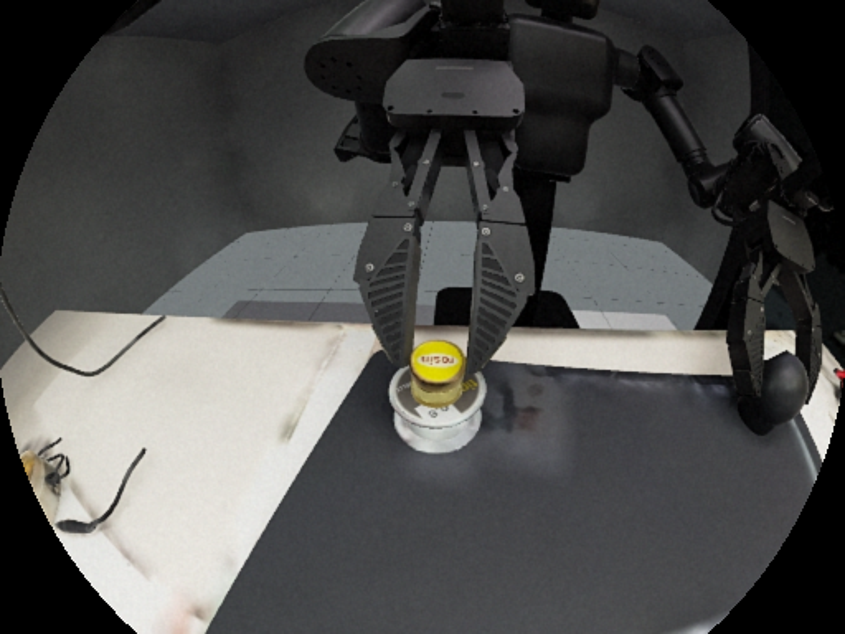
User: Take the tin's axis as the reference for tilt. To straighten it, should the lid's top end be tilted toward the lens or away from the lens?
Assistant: Away from the lens, 11 degrees.
